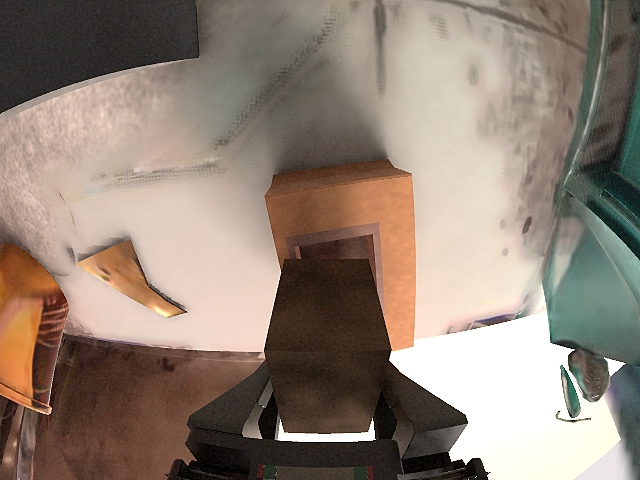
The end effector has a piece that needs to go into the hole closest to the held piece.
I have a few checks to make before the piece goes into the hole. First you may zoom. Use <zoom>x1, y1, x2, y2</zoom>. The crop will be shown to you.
<zoom>180, 180, 450, 450</zoom>
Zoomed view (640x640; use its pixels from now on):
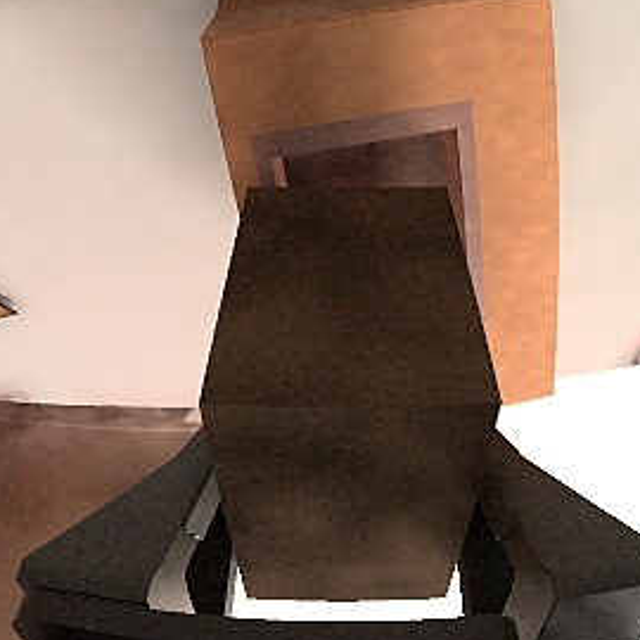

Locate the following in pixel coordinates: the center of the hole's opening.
(383, 270)

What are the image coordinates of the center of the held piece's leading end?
(346, 308)

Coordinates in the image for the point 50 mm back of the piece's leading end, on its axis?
(347, 450)

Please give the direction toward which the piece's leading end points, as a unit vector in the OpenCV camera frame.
[0.01, -0.45, 0.89]

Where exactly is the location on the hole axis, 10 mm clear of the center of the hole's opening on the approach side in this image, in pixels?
(387, 289)

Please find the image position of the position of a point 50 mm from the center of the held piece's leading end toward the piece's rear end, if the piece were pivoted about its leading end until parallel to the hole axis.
(363, 434)

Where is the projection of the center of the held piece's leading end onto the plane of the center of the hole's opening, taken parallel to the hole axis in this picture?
(343, 288)

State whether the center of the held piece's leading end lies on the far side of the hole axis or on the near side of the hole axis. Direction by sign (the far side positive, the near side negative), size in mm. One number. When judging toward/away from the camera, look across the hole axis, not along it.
+4

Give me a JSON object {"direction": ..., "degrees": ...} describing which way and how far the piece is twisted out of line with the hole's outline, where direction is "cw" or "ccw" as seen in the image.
{"direction": "cw", "degrees": 8}

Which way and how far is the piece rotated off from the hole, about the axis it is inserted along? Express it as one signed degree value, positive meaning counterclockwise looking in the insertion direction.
-8°

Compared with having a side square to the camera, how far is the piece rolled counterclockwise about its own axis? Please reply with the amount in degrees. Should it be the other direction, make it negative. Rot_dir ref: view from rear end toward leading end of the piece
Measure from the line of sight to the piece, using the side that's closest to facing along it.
-1

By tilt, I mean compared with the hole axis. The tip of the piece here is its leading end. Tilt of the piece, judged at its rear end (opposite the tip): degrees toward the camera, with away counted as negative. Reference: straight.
-5°

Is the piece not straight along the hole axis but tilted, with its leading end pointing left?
No

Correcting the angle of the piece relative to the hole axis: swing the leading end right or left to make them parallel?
Left

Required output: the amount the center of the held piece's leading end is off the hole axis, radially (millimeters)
13 mm

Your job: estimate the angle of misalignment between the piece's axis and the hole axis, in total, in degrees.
7°
